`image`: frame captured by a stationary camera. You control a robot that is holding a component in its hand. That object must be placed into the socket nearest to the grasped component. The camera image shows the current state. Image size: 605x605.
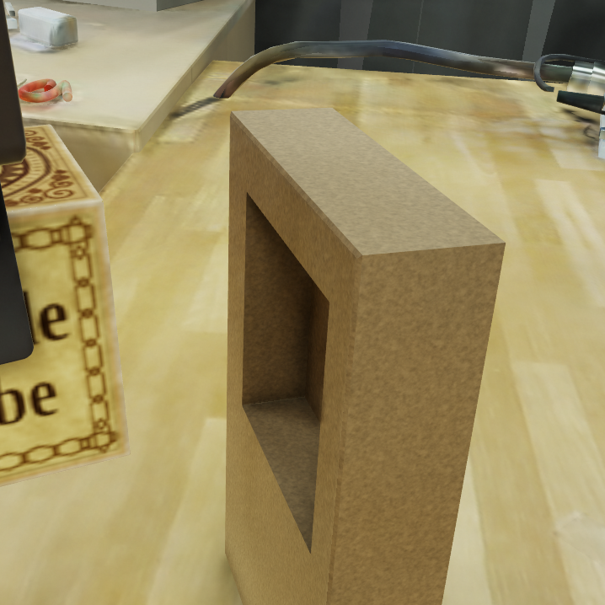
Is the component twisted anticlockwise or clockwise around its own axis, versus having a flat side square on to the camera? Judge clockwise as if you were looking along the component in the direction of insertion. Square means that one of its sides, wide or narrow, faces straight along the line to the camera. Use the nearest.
Clockwise
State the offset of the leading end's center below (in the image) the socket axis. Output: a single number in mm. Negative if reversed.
-23.6
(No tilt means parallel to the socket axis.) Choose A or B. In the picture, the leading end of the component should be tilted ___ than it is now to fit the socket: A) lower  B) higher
A
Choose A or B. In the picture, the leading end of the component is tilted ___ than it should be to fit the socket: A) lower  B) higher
B
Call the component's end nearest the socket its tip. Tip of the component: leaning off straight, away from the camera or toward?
Away
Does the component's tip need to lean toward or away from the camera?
It needs to lean toward the camera.
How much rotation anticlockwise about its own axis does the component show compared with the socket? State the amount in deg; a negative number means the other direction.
1
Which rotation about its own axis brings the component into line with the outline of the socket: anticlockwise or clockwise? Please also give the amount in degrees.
1 deg clockwise
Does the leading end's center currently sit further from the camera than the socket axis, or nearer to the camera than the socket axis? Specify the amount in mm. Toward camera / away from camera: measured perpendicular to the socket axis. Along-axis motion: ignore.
11.9 mm further
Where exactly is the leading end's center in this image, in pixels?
x=89, y=282
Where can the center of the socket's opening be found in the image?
x=277, y=364
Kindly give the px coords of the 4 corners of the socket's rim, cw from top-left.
x=246, y=191, x=329, y=302, x=310, y=554, x=241, y=405
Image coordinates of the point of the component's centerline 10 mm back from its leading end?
x=45, y=289
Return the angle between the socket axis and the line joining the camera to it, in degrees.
75
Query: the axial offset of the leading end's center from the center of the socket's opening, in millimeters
39.6
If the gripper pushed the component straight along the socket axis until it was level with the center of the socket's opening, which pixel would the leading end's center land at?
x=253, y=267
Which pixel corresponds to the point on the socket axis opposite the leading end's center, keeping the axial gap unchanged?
x=104, y=385
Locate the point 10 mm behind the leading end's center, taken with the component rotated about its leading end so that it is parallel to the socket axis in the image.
x=44, y=286
